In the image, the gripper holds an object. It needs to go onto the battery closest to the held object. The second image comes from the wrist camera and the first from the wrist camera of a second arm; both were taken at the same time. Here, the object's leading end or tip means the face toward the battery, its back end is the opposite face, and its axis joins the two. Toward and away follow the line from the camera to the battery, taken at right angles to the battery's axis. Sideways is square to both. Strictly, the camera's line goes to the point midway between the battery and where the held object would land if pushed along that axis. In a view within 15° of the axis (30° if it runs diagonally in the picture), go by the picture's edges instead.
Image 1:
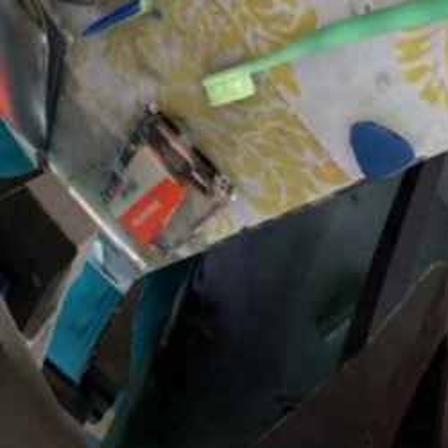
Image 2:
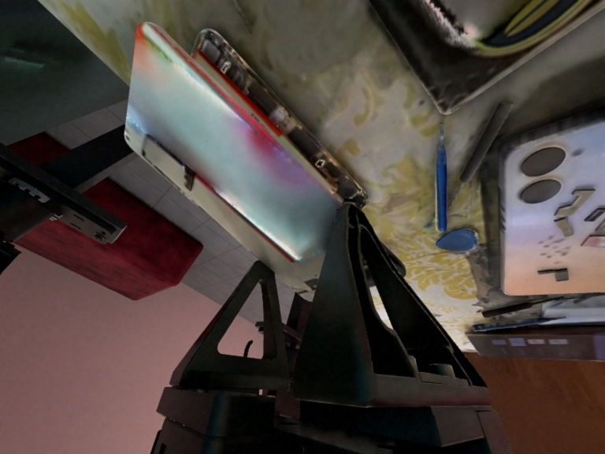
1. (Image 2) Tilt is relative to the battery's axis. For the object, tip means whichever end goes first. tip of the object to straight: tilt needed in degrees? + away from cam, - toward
-2.5°

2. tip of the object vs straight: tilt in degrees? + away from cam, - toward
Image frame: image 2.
+2.5°

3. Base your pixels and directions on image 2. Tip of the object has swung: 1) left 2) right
2

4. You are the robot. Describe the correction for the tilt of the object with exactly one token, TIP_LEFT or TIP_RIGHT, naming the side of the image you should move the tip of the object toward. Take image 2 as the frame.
TIP_LEFT

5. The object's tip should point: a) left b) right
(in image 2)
a

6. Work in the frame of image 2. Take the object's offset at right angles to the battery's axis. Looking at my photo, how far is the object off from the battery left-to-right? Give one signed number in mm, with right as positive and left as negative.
+20 mm

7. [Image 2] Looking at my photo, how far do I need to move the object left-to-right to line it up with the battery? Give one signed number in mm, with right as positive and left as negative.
-20 mm

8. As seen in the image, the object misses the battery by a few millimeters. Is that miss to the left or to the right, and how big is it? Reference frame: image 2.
To the right, 20 mm
